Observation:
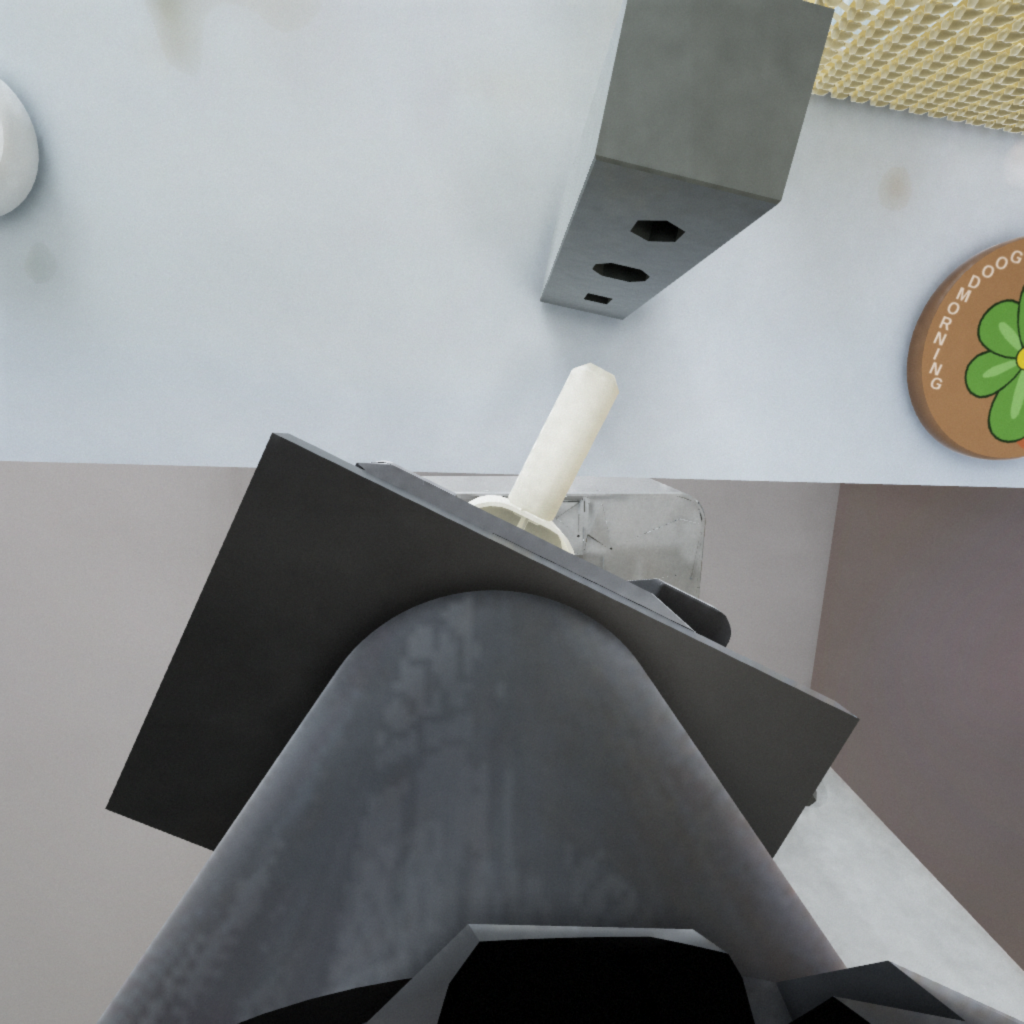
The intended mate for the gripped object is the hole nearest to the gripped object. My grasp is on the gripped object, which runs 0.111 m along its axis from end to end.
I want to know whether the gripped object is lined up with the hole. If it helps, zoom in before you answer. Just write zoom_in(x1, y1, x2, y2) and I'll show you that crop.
zoom_in(410, 230, 760, 580)
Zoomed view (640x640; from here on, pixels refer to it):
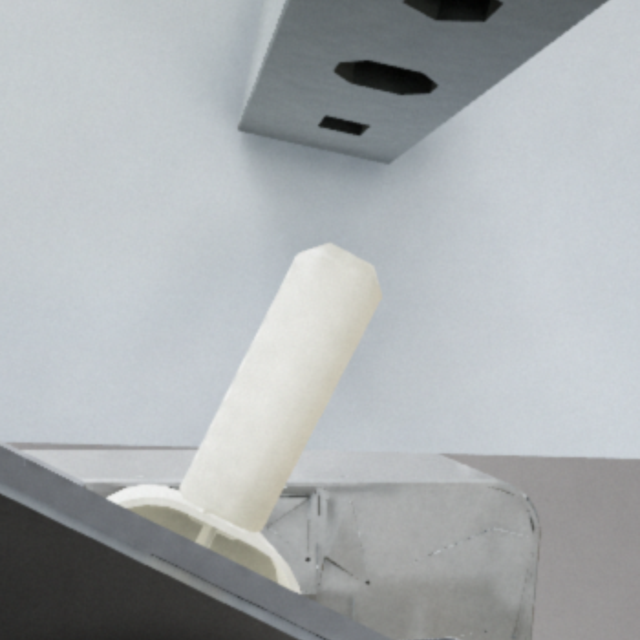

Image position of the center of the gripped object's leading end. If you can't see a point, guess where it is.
(348, 256)

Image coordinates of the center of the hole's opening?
(385, 78)

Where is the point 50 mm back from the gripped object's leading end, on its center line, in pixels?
(225, 499)

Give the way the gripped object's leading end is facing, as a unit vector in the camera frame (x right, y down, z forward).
[0.45, -0.89, -0.10]

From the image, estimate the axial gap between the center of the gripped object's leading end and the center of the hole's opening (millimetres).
30.7 mm

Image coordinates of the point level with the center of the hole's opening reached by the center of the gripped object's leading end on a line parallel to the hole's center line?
(389, 79)

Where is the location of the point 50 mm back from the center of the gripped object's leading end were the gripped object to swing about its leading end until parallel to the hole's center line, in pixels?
(288, 519)

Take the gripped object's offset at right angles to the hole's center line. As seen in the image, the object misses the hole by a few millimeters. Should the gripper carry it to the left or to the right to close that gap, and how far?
To the left, 0.7 mm

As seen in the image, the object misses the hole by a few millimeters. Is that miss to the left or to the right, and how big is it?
To the right, 0.7 mm

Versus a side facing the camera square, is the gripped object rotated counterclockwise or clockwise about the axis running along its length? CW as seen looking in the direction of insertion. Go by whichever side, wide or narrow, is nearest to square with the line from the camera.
clockwise

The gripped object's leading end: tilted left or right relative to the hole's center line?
right

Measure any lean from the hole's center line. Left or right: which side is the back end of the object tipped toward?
Left

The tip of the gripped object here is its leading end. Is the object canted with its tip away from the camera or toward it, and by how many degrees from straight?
Tip away from the camera, 6°

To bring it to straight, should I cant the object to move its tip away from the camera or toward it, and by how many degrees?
Tip toward the camera, 6°
